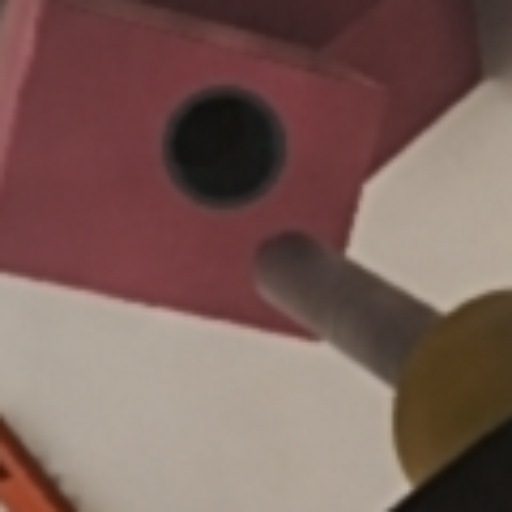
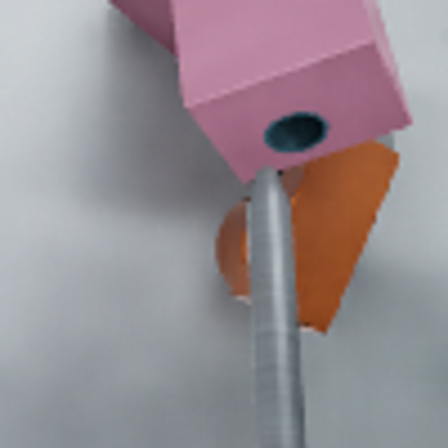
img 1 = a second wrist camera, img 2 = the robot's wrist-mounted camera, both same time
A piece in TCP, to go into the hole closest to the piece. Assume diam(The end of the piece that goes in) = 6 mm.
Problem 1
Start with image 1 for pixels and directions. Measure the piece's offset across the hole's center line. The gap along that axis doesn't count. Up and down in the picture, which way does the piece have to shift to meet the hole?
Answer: Up
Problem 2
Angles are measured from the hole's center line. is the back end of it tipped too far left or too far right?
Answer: right
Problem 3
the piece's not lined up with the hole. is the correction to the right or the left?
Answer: to the left
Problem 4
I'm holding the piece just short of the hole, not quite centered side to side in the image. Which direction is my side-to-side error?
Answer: Rightward.
